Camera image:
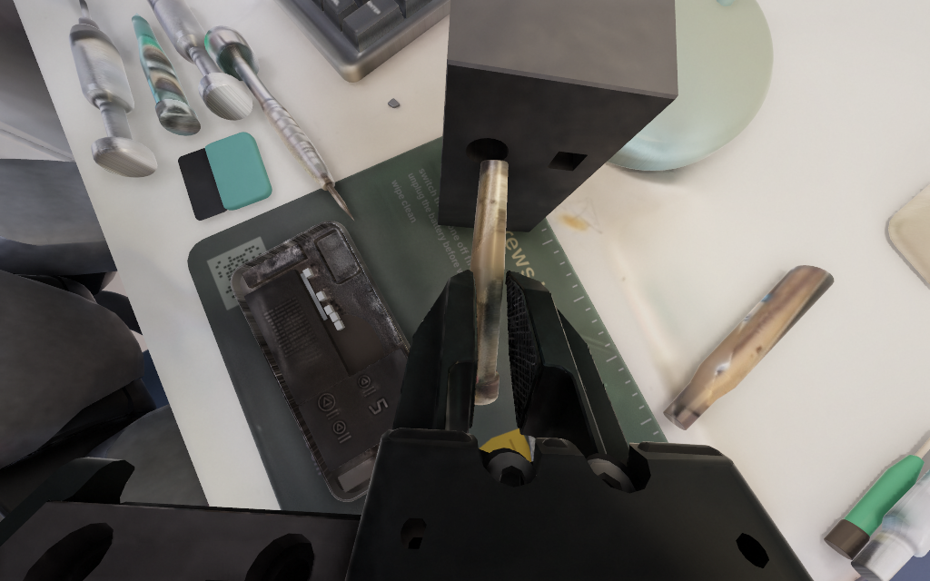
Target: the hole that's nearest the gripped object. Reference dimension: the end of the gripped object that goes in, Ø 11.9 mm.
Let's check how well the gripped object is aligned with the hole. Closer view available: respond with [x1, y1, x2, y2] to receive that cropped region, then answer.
[410, 80, 600, 270]
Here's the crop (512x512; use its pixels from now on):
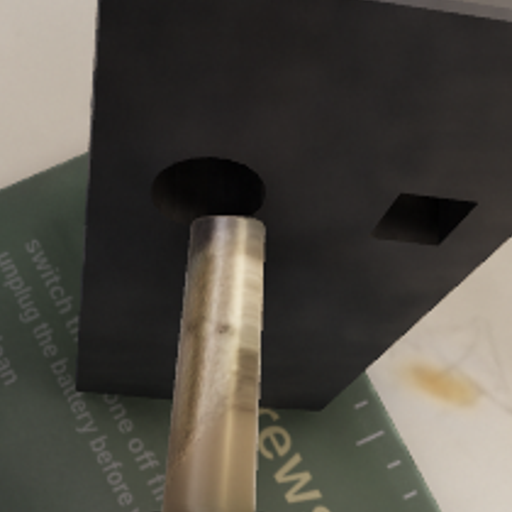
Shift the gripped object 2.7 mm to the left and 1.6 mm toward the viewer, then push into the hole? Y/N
No. Swing the gripped object's rear end 20° toward the viewer, pivoting on its leading end. Then make that move, and guide it straight in.
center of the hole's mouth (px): (207, 195)
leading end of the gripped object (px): (228, 222)
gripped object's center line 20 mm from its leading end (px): (216, 388)
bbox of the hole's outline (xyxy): [150, 157, 265, 227]
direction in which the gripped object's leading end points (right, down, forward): [0.05, -0.97, -0.24]
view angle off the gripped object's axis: 79°
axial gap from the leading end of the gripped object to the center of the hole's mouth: 2.6 mm
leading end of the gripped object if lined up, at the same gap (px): (206, 214)
